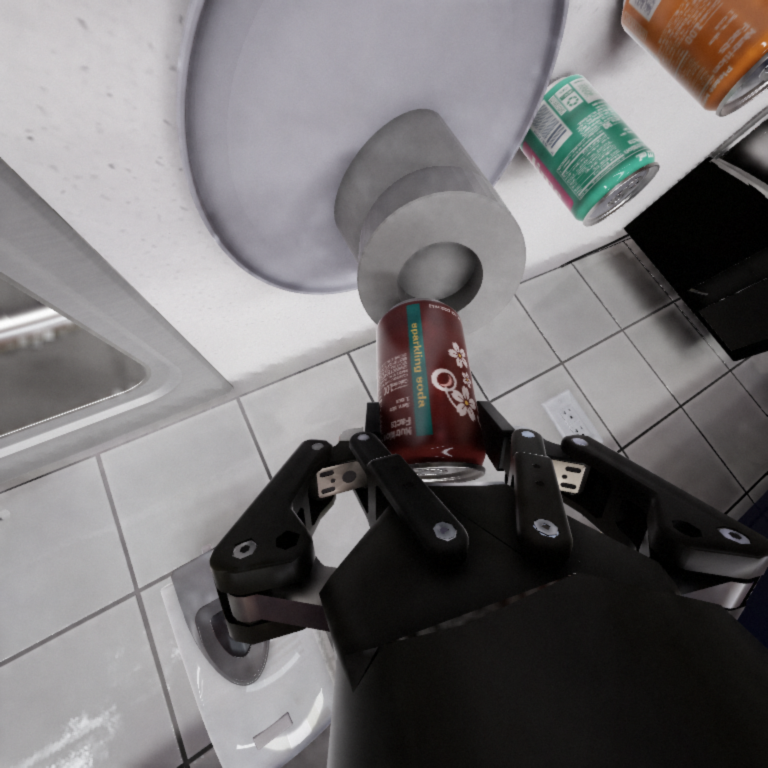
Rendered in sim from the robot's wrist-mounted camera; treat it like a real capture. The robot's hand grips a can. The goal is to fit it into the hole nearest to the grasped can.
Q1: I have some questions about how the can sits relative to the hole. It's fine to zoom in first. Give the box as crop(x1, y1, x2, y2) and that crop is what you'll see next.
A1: crop(160, 160, 580, 580)
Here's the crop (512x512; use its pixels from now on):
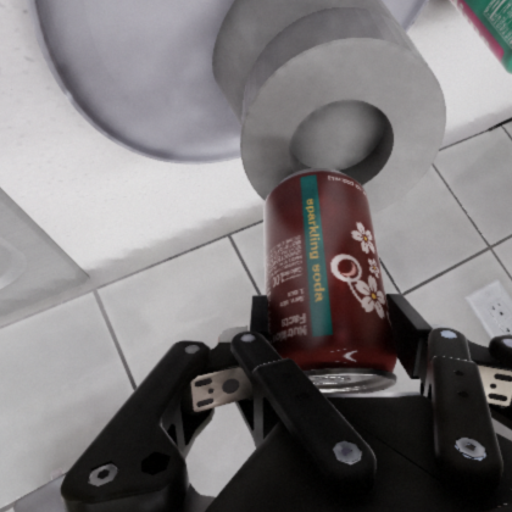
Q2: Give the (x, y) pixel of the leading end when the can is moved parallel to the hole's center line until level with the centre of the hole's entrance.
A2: [310, 173]
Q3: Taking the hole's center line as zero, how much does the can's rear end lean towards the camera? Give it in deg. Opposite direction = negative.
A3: -10
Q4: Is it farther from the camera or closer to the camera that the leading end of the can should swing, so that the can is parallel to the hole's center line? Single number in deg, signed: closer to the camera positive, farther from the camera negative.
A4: -10
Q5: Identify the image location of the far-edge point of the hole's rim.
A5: [346, 191]
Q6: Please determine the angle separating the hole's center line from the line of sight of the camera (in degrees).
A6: 35
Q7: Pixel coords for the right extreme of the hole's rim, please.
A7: [393, 138]
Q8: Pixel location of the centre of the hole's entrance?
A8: [340, 151]
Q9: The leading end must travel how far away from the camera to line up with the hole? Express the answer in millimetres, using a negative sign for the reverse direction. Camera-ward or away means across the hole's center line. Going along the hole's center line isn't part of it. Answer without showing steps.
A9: -10.1
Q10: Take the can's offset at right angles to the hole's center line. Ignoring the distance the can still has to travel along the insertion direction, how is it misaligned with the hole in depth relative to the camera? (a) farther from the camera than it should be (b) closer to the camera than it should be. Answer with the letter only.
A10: a
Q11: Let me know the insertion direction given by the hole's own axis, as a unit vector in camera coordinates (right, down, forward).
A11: [-0.02, -0.79, 0.62]
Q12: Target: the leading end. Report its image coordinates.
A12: [314, 196]
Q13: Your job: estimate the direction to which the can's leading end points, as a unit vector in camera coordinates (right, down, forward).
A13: [-0.02, -0.89, 0.46]
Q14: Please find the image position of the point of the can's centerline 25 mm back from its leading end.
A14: [317, 233]
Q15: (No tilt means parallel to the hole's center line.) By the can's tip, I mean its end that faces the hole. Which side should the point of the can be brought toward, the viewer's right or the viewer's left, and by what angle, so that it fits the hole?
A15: The viewer's left, 3°
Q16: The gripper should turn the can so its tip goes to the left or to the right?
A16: So the tip goes to the left.
